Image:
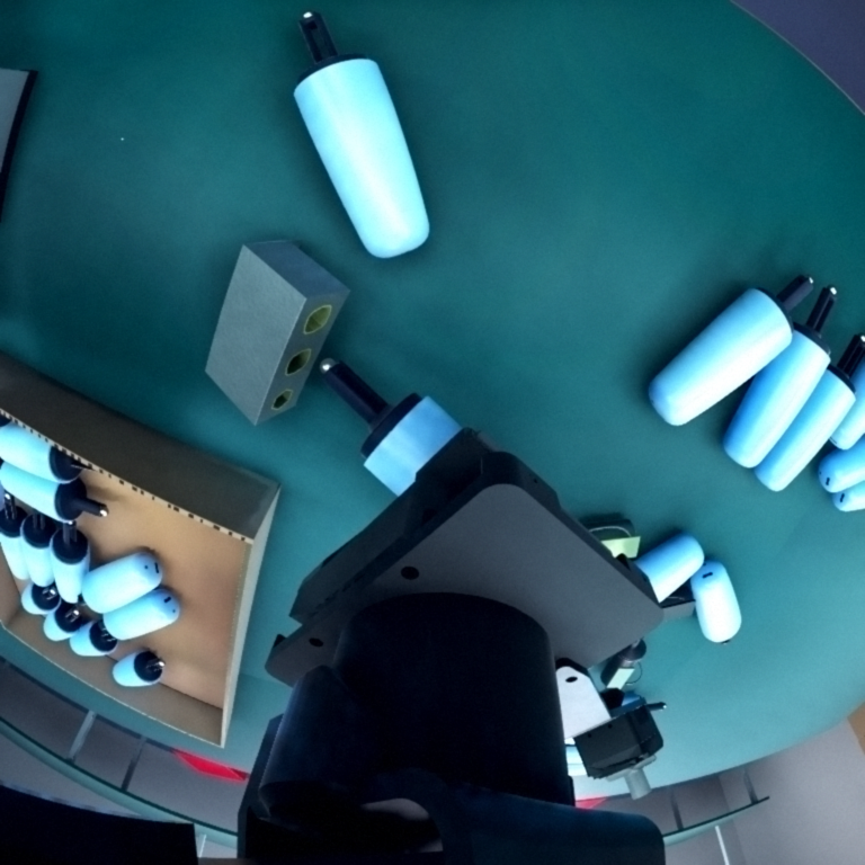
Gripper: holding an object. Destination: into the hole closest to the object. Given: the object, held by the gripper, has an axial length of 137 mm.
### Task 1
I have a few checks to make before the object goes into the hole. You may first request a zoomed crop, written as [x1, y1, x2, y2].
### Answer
[260, 270, 400, 410]
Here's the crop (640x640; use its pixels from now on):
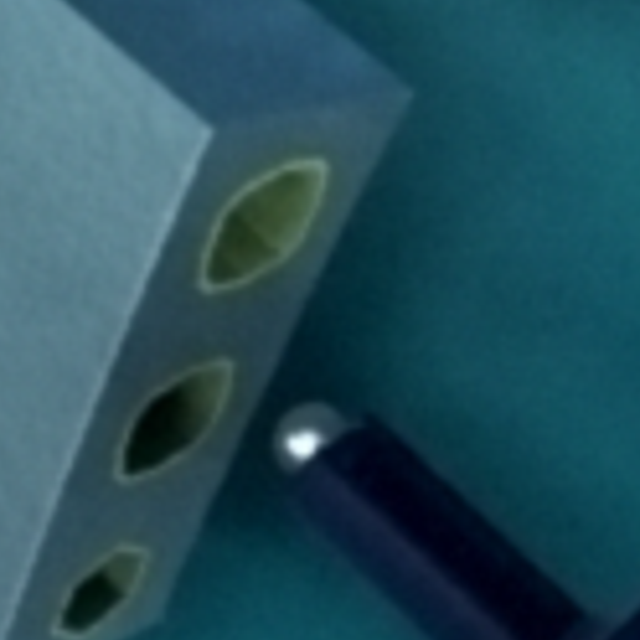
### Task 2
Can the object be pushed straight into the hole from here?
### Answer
Not yet. Tilt the object's tail end 5.8° toward the viewer, pivoting on its leading end. Move the object 7.6 mm toward the bottom of the picture and 1.6 mm away from the viewer. Then guide it straight in.
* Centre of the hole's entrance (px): (174, 421)
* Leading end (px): (286, 417)
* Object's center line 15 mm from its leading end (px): (395, 521)
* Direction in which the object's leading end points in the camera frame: [-0.73, -0.68, 0.00]
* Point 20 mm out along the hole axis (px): (312, 550)
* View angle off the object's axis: 73.0°
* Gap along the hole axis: 9.3 mm
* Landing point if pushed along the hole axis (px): (222, 358)
